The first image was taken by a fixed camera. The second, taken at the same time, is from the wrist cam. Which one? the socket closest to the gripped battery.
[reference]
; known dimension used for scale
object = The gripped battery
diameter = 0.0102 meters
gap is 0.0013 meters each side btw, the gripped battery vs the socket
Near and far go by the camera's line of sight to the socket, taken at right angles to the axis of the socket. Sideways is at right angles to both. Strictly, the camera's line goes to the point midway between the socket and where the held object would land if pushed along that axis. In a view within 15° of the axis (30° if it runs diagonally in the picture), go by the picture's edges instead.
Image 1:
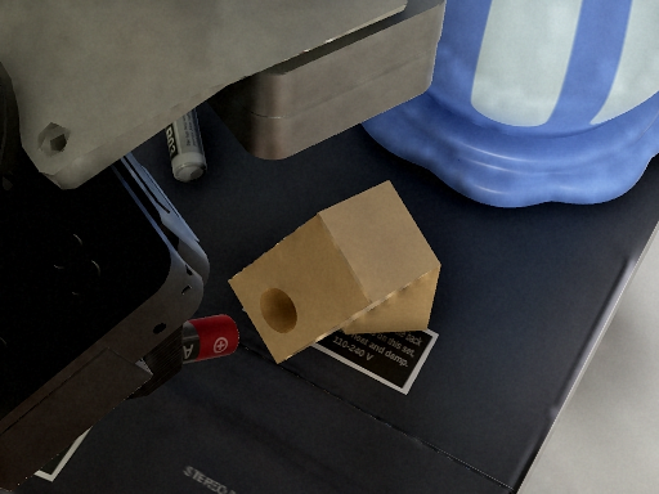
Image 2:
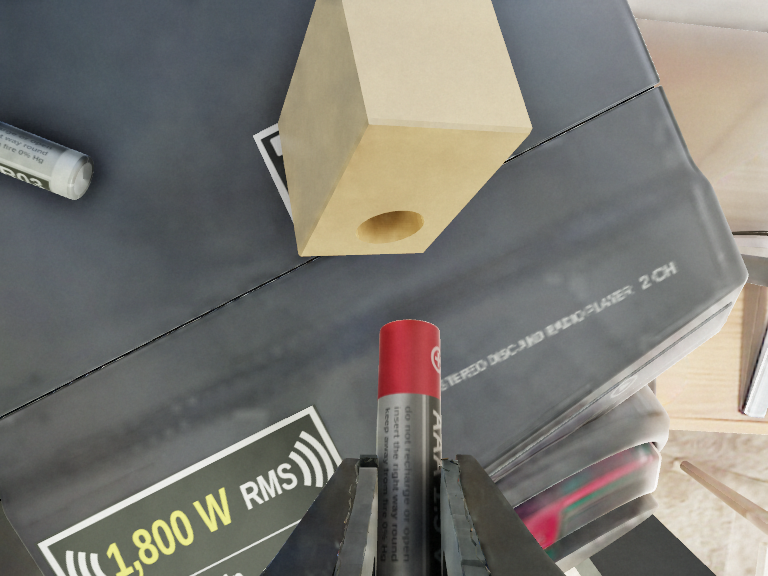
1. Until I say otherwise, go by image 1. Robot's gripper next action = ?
Tilt the gripped battery's back end 13.3 degrees toward the bottom of the picture, pivoting on its leading end. Then guide it straight in.
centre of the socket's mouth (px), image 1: (278, 310)
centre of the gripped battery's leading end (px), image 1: (230, 333)
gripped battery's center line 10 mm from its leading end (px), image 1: (199, 339)
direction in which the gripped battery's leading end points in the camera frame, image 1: [0.72, -0.10, 0.68]
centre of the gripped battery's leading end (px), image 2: (409, 322)
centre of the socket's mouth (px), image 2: (390, 227)
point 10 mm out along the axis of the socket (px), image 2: (401, 278)
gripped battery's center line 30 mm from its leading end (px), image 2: (408, 507)
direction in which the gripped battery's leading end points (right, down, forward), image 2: [0.03, -0.90, 0.43]
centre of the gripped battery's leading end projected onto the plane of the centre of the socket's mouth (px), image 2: (388, 226)
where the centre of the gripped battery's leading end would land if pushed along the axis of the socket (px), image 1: (278, 308)
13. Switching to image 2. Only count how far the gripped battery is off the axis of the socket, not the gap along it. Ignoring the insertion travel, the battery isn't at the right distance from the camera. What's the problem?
It's too close to the camera.
